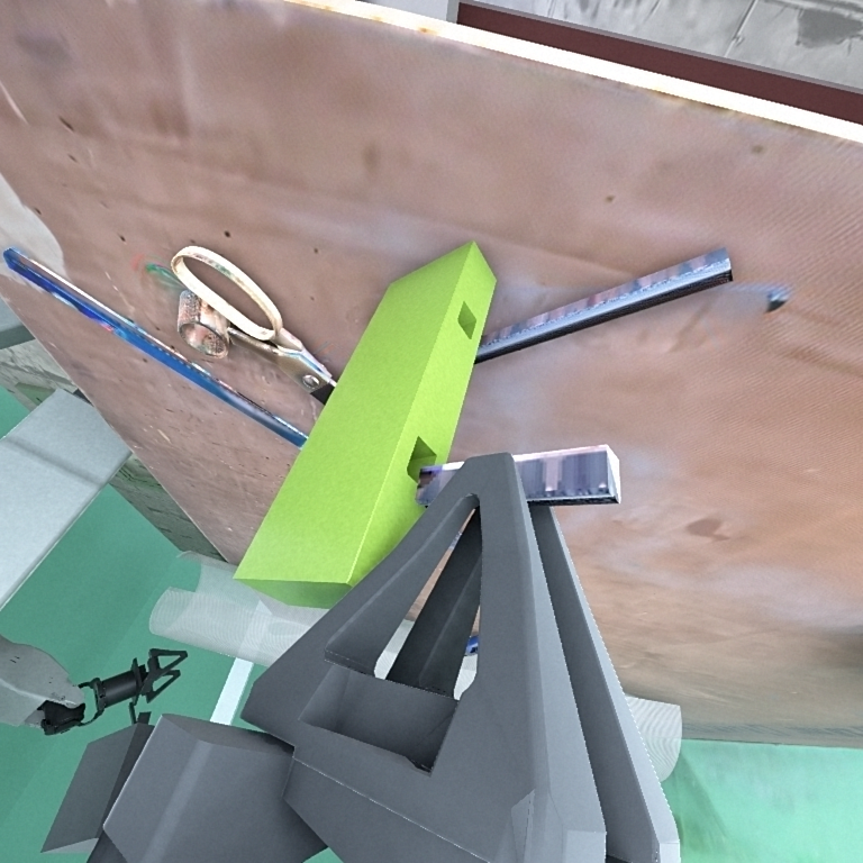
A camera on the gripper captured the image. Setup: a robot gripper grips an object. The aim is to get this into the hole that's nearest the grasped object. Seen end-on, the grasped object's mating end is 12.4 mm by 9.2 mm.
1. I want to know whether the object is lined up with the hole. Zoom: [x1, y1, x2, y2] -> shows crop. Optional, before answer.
[360, 400, 560, 600]
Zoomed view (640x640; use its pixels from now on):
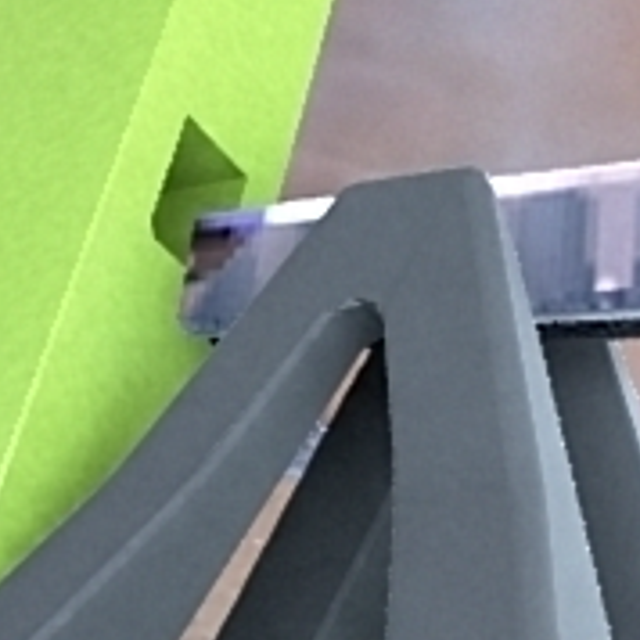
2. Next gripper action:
Twist the object 12° clockwise, as seen from its rear end. Shift the object 0.86 cm toward the top of the picture. Then push it straight in.
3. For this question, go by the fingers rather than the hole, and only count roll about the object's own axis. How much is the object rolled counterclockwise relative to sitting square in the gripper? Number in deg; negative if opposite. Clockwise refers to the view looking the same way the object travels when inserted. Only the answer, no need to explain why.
10
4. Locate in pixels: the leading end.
(214, 287)
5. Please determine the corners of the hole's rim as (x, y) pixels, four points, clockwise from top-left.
(186, 112), (248, 176), (213, 294), (146, 231)
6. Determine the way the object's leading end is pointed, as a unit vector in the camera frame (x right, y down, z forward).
[-0.78, 0.17, 0.60]
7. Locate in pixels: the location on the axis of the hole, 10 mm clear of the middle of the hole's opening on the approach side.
(281, 188)
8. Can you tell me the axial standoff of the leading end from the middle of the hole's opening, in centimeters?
0.07 cm
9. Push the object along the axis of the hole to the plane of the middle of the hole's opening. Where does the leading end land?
(208, 288)
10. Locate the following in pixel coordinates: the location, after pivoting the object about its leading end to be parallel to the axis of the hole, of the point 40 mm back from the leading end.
(598, 238)
